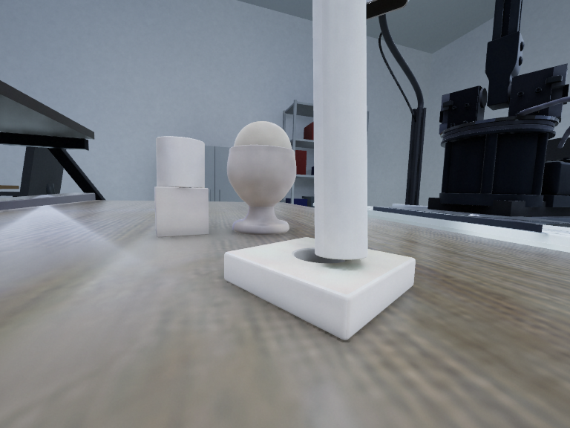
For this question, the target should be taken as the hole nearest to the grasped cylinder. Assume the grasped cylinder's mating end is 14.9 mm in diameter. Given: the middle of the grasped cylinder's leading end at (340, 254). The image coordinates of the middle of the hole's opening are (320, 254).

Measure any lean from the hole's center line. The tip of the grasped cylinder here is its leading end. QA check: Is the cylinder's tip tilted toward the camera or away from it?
The tip is tilted 4° toward the camera.
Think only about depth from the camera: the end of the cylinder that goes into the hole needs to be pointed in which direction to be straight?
Away from the camera
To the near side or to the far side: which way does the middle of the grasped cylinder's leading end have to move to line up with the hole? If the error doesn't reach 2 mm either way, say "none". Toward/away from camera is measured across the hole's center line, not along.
far side
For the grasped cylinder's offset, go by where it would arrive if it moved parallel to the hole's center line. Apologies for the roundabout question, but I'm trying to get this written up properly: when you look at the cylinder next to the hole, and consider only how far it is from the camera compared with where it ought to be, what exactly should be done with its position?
Move it farther from the camera
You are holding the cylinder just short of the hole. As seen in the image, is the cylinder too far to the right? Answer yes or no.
Yes
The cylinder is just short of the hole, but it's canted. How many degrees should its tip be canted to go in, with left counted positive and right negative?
+2°
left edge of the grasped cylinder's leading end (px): (314, 253)
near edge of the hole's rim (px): (319, 262)
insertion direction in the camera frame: [-0.03, 0.99, 0.10]
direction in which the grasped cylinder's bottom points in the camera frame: [0.00, 1.00, 0.02]
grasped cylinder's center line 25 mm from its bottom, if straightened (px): (345, 166)
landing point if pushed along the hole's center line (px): (340, 262)
